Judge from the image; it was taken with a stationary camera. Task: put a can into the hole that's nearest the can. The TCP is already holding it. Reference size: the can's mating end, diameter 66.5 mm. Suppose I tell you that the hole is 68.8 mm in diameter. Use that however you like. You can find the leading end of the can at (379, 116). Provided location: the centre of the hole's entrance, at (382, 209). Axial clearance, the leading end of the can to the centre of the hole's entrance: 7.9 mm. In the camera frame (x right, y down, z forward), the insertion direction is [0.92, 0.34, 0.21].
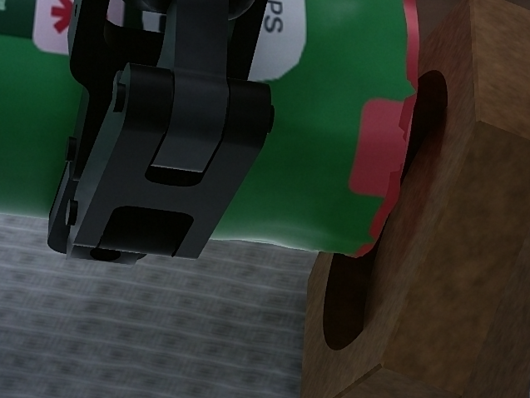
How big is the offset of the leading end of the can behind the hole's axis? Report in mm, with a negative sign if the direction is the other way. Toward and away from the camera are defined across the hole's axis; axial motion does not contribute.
3

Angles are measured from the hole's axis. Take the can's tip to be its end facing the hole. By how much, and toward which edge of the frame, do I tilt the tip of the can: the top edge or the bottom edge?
13° toward the bottom edge

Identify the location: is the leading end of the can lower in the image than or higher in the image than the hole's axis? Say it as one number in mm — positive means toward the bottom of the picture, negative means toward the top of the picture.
-20

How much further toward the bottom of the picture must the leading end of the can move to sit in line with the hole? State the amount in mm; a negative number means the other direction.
20

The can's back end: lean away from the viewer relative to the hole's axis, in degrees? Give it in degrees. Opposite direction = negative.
-2

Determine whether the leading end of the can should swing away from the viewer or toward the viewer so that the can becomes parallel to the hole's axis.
toward

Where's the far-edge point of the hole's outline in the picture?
(352, 195)

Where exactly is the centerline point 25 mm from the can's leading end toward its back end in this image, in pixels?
(275, 101)

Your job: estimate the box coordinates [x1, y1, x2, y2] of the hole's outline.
[323, 70, 447, 349]

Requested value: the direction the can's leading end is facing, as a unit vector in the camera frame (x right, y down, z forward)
[0.97, 0.12, 0.22]

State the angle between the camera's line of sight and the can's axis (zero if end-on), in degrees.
75

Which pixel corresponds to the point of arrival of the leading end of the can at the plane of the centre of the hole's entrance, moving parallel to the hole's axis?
(410, 128)

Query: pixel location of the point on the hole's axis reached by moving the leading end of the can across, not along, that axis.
(351, 198)

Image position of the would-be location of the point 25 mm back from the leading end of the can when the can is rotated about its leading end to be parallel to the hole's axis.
(280, 77)
